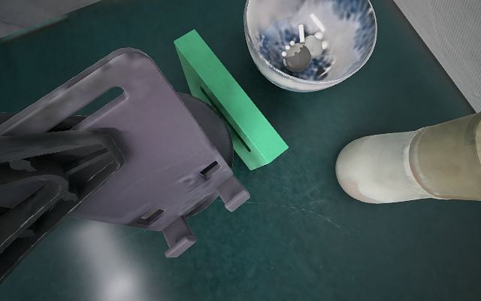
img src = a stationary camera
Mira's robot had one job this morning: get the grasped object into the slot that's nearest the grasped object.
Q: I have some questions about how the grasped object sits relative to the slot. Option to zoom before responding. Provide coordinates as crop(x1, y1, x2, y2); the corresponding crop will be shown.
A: crop(90, 30, 310, 250)
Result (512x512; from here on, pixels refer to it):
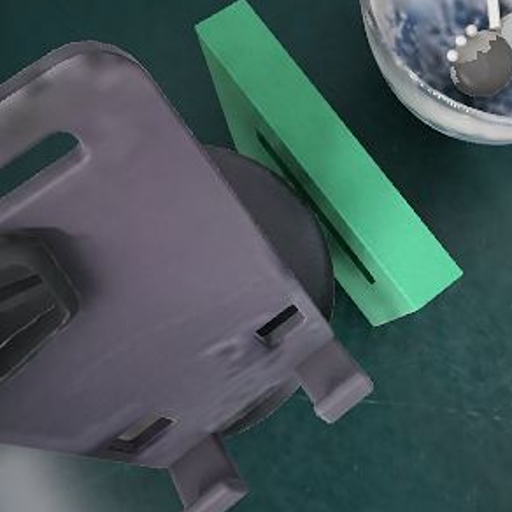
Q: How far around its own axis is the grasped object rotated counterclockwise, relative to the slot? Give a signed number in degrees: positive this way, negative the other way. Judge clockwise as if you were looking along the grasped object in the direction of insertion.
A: -1.2
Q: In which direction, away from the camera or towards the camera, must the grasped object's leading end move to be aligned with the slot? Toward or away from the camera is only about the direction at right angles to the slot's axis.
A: away
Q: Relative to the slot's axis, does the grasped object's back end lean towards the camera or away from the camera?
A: away
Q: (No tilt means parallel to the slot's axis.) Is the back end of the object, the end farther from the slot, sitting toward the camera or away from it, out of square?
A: Away from it
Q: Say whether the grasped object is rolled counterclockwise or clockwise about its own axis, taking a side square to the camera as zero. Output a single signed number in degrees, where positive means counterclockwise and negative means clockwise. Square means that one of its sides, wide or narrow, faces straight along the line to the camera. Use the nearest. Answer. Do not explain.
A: +14.4
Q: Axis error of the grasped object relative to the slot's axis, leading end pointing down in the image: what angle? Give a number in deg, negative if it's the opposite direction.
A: -1.5
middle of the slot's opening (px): [313, 206]
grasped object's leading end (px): [305, 201]
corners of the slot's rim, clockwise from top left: [254, 124], [376, 280], [371, 285], [257, 139]
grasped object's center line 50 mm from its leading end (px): [165, 305]
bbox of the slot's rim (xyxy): [254, 124, 376, 285]
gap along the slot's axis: 3 mm
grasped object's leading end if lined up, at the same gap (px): [305, 212]
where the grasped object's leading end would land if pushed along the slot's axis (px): [313, 196]
